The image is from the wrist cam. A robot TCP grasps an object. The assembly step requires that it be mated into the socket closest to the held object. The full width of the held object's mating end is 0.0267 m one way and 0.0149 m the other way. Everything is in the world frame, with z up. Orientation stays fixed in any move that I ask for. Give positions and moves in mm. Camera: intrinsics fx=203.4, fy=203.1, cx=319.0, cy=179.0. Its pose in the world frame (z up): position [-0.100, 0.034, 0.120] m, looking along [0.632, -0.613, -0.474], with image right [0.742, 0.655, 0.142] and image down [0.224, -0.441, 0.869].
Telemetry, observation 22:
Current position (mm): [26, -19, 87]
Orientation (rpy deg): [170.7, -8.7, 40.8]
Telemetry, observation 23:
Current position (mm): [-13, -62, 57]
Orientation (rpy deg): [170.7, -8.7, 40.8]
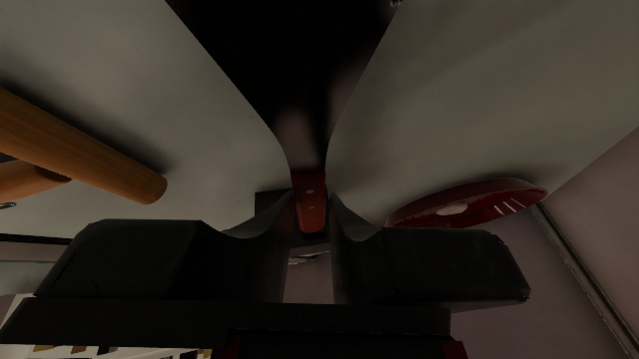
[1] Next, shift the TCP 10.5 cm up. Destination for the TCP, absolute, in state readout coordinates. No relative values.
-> [-13, -62, 162]
